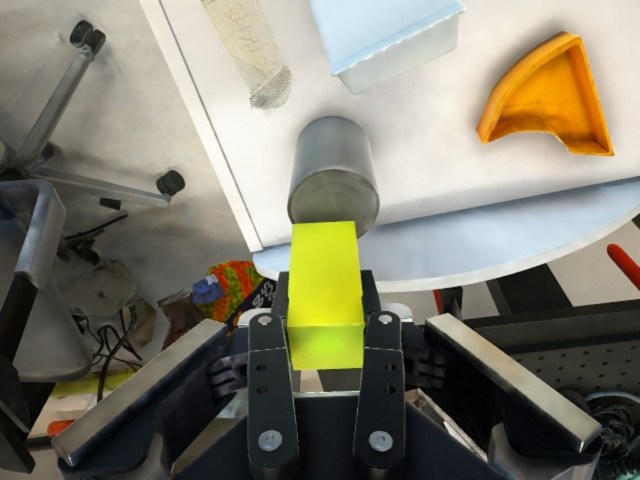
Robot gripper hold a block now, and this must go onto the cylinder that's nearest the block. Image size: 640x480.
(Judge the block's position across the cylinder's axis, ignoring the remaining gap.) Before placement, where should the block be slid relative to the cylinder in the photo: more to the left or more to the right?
It should be slid more to the right.
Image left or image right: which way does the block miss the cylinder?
Image left
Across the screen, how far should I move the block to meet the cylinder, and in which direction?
4.0 mm to the right
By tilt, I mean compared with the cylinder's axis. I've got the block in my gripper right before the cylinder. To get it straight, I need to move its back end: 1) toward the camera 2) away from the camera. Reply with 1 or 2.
1
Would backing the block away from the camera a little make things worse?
Yes
